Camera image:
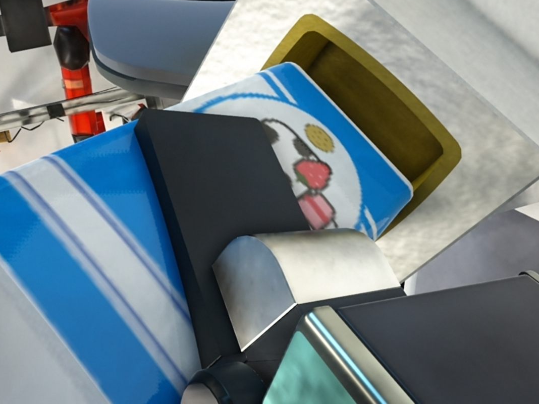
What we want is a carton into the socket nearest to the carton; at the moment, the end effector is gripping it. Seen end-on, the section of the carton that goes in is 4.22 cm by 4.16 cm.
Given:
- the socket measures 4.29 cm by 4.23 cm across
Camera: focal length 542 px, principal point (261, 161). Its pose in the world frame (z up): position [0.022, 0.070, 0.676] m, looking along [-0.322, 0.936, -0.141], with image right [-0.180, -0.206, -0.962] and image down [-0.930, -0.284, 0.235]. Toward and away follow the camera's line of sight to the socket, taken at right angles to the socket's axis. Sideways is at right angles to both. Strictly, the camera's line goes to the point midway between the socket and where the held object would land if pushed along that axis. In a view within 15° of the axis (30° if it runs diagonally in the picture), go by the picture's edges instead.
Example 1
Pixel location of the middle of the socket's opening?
(327, 145)

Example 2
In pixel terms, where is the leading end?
(306, 172)

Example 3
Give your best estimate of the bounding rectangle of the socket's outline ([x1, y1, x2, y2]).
[227, 16, 458, 256]

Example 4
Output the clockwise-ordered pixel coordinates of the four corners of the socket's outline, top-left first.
(310, 16), (458, 152), (343, 256), (227, 140)

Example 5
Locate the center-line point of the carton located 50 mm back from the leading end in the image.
(157, 281)

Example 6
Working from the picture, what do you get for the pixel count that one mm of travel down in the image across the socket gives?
4.2

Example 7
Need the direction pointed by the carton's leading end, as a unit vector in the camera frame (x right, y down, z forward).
[0.55, -0.35, 0.76]

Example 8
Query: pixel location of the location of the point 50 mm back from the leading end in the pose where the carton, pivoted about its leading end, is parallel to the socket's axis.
(162, 287)

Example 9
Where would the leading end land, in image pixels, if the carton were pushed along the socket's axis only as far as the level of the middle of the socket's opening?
(317, 162)

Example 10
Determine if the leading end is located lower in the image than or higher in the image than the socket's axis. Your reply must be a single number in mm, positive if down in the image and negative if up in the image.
1.7

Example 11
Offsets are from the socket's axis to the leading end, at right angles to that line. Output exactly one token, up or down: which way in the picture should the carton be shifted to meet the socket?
up

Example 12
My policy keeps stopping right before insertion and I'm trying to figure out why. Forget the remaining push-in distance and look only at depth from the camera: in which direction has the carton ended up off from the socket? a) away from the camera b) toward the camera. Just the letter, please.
a

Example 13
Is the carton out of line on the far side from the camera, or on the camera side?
On the far side from the camera, 5.4 mm.

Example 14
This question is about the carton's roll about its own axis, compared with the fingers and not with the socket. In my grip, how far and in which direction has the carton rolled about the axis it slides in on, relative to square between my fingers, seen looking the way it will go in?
2° clockwise

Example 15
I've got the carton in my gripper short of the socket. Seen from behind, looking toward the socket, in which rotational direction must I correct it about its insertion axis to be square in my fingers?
Counter-clockwise

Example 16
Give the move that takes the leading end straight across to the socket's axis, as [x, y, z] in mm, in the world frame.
[4.5, -2.5, -2.5]

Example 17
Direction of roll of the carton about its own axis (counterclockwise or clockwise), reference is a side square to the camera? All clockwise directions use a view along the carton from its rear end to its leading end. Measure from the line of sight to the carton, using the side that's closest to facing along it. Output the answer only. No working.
counterclockwise

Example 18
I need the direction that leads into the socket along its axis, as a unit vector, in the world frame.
[0.00, 0.71, -0.71]

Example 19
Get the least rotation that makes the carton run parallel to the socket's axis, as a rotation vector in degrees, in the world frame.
[1, -1, -1]

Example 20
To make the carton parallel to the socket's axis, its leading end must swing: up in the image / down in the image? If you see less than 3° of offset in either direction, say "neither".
neither

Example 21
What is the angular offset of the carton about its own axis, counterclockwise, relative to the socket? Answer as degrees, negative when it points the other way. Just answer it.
-2

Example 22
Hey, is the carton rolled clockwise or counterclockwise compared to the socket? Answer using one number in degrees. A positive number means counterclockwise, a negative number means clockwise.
-2

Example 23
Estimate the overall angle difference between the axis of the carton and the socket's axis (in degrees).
1°
